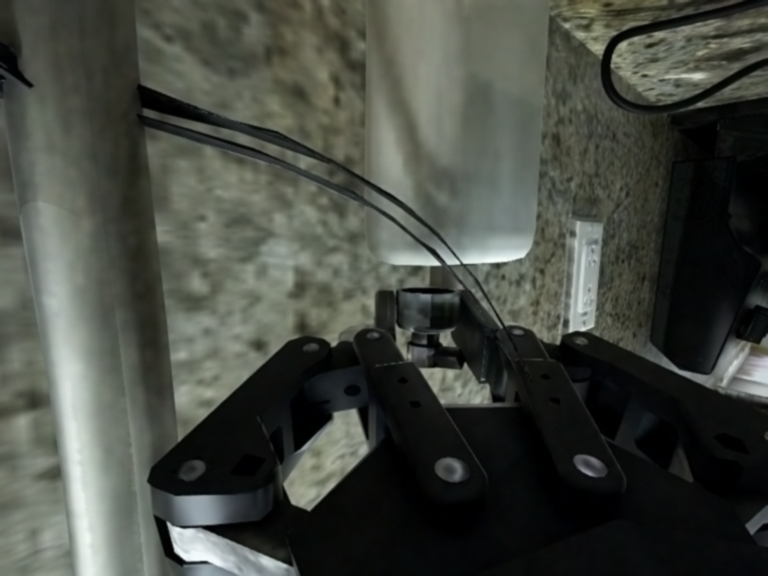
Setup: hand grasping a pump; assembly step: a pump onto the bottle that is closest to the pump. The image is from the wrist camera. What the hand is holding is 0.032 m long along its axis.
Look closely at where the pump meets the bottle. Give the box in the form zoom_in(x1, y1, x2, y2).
zoom_in(320, 240, 480, 400)
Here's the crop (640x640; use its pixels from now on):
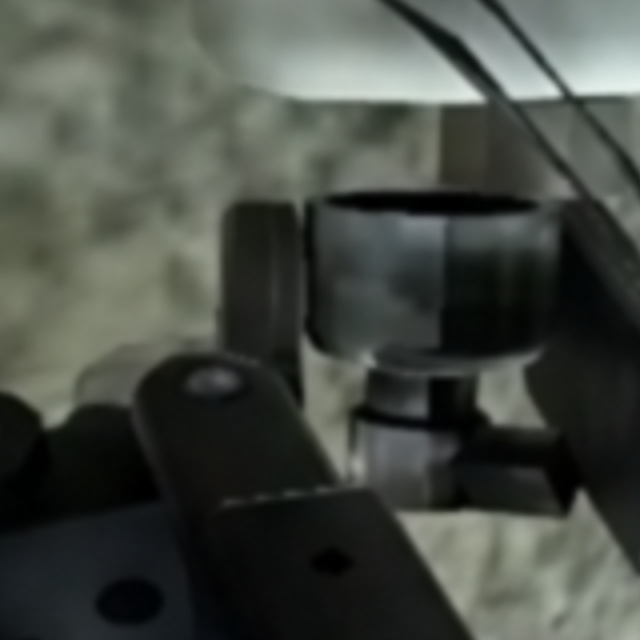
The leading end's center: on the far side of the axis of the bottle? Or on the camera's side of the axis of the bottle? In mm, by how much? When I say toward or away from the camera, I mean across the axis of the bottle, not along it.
Can't tell exactly from this view: probably between 5 mm to the camera's side and 8 mm to the far side. I'd look again from closer, or from another side.
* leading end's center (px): [431, 197]
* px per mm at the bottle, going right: 10.2
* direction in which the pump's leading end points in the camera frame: [0.04, -0.99, -0.13]
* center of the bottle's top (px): [536, 184]
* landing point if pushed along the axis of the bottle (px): [431, 183]
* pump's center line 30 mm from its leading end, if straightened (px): [420, 489]
